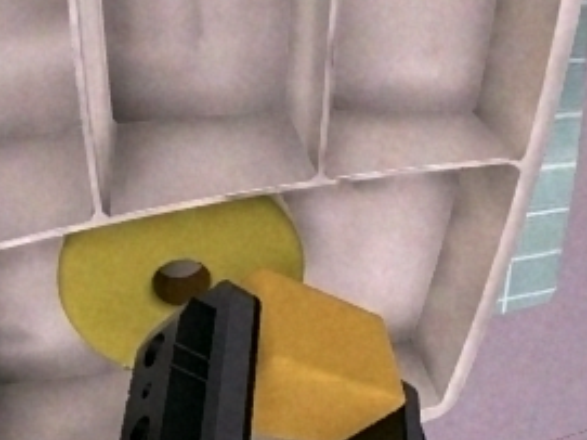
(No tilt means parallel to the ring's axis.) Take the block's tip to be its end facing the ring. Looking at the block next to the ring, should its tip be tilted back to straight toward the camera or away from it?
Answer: Its tip should be tilted back away from the camera.

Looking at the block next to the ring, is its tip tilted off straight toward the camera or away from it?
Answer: Its tip is tilted off toward the camera.

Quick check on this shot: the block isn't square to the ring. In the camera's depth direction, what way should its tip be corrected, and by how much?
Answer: Away from the camera, 13.8°

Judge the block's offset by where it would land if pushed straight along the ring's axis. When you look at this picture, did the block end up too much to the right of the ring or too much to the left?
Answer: right

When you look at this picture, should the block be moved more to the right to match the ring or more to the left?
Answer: left

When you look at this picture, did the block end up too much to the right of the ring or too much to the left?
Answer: right

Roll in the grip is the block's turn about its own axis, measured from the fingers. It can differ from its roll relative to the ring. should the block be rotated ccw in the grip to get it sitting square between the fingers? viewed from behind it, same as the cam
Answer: no

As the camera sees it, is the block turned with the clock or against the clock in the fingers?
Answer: against

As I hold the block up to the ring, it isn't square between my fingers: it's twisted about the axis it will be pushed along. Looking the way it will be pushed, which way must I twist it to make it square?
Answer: Clockwise

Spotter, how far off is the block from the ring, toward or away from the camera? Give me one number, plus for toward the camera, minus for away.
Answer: +12 mm

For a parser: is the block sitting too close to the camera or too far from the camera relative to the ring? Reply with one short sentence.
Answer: It is too close to the camera.

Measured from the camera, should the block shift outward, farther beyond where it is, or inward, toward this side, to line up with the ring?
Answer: Outward
